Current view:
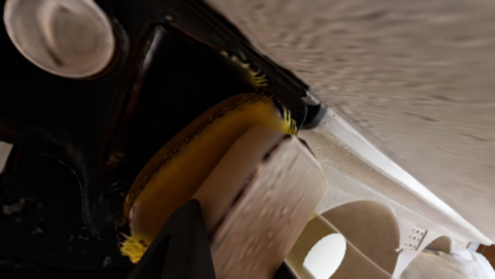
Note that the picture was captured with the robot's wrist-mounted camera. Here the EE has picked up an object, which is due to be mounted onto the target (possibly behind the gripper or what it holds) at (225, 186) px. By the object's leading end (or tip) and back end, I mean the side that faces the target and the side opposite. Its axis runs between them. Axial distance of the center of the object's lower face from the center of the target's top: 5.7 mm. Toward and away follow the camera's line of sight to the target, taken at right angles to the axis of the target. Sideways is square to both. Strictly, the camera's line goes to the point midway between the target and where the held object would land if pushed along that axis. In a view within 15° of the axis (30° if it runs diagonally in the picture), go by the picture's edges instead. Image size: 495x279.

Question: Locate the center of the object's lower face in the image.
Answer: (234, 202)
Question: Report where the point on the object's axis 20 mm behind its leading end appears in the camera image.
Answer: (251, 225)
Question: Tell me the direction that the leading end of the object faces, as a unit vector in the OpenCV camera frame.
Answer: [-0.44, -0.17, 0.88]
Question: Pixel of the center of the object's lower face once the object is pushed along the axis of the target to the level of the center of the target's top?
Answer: (231, 197)
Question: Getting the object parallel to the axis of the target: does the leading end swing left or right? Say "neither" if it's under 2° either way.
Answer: Right
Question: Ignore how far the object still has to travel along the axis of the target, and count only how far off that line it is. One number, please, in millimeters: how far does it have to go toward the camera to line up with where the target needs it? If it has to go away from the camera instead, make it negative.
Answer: +9 mm
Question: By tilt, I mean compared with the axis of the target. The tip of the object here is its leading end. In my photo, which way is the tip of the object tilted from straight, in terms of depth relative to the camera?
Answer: Away from the camera
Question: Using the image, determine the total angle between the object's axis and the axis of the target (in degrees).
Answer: 5
